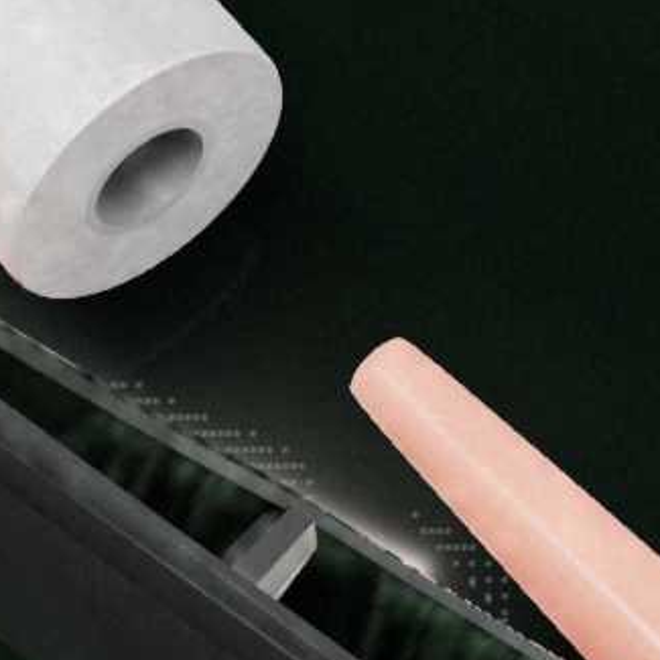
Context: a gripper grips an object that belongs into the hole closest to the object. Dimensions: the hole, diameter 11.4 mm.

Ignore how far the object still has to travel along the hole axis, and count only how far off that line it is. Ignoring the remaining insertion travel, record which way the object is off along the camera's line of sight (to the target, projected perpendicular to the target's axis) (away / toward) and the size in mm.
Toward, 3.6 mm
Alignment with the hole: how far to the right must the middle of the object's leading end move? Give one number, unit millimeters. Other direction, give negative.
-3.9
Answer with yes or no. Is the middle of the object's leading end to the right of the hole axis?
Yes
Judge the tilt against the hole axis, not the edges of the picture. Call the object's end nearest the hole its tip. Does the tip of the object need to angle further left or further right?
Further right
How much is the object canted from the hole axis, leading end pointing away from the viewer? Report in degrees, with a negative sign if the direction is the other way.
-4
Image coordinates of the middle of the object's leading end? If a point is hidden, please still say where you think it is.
[369, 357]
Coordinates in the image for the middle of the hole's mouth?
[150, 177]
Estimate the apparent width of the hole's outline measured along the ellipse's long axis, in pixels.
132 px
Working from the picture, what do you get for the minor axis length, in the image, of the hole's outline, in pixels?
61 px
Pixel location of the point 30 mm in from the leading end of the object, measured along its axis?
[622, 608]
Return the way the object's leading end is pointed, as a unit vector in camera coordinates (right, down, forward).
[-0.68, -0.68, 0.28]
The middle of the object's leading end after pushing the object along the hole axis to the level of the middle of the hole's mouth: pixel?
[170, 133]
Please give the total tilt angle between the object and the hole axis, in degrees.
5°
